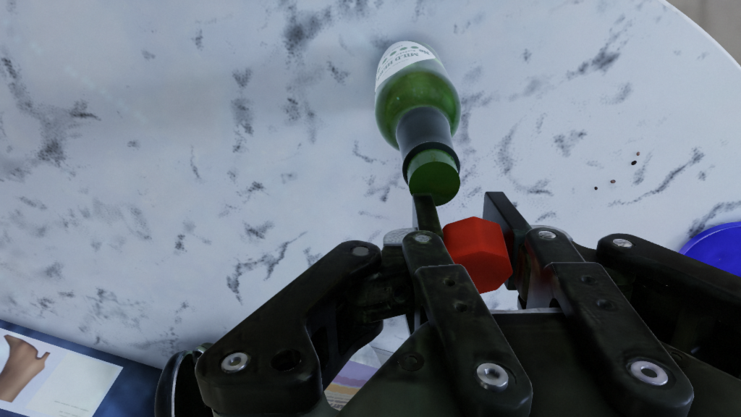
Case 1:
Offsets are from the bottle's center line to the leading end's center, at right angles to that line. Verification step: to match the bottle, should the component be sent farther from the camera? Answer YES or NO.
NO
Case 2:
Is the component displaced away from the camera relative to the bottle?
Yes
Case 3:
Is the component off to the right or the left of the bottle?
It's off to the right.
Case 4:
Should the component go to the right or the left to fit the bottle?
It should go to the left.
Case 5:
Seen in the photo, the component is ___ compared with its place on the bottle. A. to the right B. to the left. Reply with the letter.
A
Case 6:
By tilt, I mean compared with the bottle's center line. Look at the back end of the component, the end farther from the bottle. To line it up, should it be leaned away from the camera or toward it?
Toward it
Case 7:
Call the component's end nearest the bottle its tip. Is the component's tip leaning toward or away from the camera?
It's leaning toward the camera.
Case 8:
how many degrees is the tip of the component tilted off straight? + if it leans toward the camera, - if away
+10°
